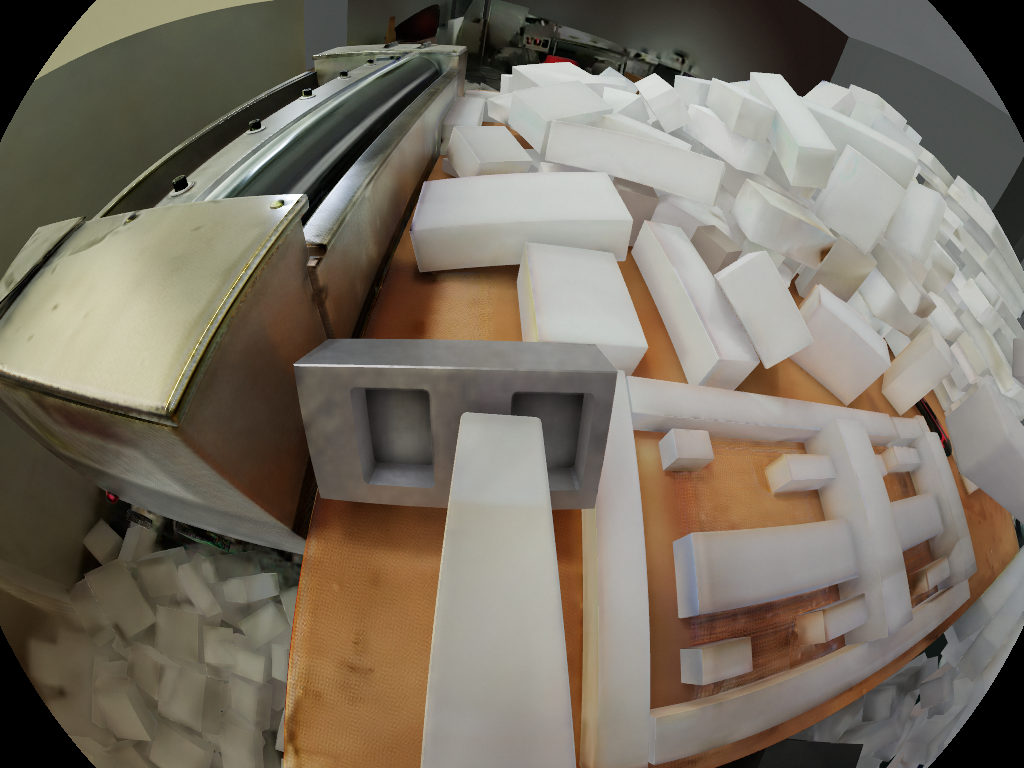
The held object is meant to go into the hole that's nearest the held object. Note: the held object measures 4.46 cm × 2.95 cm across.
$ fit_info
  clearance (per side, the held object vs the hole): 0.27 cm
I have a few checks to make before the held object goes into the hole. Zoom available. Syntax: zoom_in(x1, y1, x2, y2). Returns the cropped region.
zoom_in(330, 188, 910, 768)
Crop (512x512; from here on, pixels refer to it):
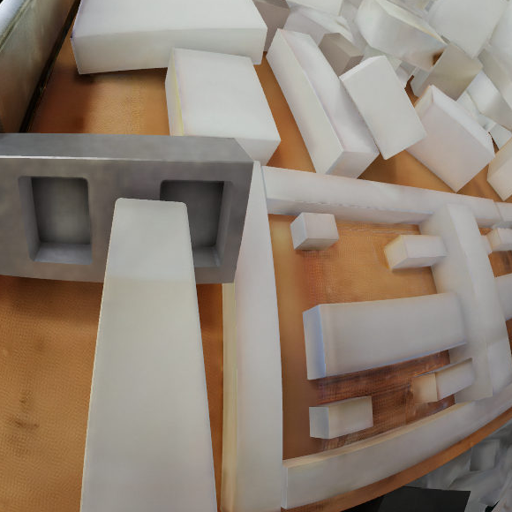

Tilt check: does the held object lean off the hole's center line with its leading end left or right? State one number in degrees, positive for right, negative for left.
2

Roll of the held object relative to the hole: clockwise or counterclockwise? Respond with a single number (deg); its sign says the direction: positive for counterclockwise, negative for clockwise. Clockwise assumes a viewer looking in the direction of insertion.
-3

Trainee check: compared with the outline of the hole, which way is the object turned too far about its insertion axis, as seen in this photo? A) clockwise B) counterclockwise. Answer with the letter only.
A

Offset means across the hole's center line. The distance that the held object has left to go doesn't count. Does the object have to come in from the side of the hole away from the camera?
No

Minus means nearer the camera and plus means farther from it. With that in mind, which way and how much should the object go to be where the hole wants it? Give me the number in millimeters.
+5.6 mm

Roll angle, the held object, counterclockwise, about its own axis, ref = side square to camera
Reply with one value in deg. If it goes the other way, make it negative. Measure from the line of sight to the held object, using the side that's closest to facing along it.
-3

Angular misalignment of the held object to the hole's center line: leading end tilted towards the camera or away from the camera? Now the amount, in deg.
towards, 10°

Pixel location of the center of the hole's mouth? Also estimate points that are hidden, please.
(193, 226)

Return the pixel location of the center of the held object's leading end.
(147, 237)

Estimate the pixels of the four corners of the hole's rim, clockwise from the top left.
(160, 179), (234, 181), (221, 266), (156, 266)

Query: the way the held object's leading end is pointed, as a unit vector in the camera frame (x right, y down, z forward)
[-0.01, -0.53, 0.85]

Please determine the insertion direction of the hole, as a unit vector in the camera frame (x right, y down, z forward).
[-0.03, -0.37, 0.93]

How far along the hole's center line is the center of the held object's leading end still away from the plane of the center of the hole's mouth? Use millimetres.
13.6 mm

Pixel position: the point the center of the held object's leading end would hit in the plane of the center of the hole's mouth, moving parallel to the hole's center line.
(147, 222)

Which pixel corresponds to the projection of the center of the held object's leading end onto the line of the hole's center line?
(197, 241)

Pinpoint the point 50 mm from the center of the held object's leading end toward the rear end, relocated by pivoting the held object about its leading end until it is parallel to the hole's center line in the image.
(148, 316)

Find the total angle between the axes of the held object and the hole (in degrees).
11°
